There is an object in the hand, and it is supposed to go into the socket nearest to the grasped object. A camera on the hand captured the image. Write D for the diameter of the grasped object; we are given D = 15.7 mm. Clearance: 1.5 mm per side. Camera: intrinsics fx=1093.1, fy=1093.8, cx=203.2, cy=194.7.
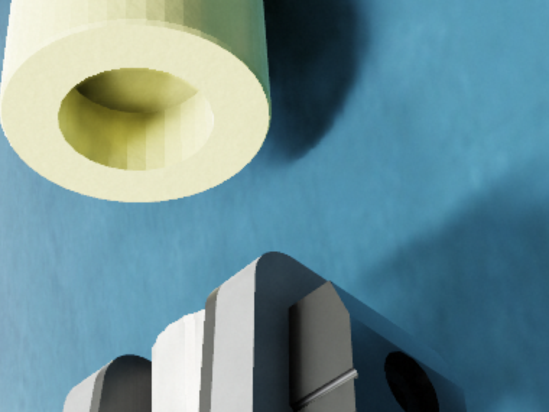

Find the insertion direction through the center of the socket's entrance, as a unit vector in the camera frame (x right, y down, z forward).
[-0.02, -0.80, 0.61]
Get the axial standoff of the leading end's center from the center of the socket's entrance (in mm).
33 mm
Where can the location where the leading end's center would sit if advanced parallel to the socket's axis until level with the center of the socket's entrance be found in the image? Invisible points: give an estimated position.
[220, 105]
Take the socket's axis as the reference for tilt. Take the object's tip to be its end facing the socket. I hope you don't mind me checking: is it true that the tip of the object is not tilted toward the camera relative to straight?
Yes
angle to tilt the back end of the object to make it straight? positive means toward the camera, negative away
-6°
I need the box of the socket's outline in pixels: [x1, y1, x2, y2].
[57, 67, 213, 170]
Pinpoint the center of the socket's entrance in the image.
[135, 122]
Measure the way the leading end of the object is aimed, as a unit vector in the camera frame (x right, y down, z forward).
[-0.03, -0.73, 0.68]
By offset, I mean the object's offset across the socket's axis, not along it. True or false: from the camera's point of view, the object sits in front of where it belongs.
True
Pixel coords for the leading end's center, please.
[229, 351]
